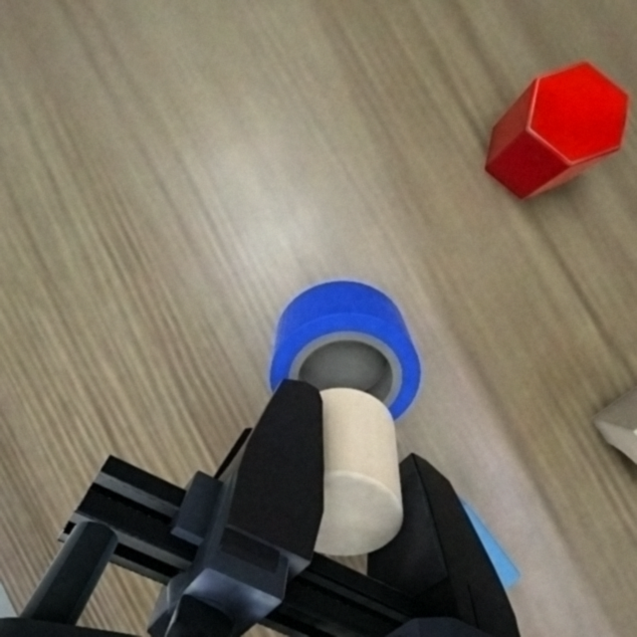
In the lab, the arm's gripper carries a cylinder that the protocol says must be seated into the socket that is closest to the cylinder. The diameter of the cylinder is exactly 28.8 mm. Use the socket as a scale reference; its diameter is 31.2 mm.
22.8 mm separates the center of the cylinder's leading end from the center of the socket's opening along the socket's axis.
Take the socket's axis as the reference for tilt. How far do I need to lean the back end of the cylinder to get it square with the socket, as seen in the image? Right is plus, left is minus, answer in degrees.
5.5°
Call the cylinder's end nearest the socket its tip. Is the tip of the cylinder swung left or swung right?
It's swung right.
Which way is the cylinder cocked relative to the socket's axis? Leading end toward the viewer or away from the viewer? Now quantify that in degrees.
Toward, 1.0°
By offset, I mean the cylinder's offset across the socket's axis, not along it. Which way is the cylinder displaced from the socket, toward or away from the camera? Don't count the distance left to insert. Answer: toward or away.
toward
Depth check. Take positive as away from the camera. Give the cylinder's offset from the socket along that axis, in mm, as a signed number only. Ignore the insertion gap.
-0.7
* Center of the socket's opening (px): [345, 381]
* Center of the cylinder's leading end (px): [342, 427]
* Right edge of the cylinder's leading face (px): [394, 425]
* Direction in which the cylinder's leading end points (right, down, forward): [0.08, -0.48, 0.87]
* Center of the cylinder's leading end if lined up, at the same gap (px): [350, 428]
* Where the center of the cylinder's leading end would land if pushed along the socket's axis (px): [338, 379]
